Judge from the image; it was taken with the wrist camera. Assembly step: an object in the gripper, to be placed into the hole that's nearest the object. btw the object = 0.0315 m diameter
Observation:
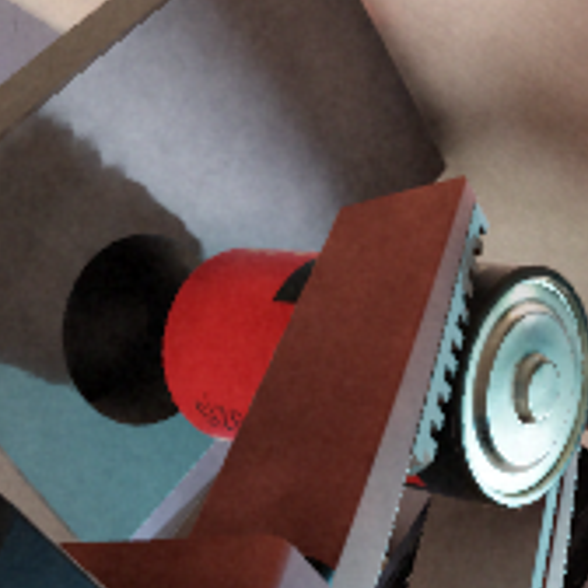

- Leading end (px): [238, 344]
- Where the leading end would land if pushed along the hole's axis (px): [189, 336]
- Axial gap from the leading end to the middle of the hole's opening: 13.4 mm
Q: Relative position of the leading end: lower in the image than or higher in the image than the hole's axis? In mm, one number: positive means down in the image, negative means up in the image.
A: 0.0
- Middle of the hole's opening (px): [145, 330]
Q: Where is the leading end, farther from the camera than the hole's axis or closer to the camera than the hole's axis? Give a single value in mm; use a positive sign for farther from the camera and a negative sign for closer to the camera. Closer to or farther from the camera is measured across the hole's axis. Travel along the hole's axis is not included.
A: +9.3
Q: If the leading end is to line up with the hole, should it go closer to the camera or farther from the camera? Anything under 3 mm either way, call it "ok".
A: Closer
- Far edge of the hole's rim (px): [220, 341]
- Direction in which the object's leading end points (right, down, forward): [-0.66, -0.03, 0.75]
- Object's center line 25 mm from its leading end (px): [349, 361]
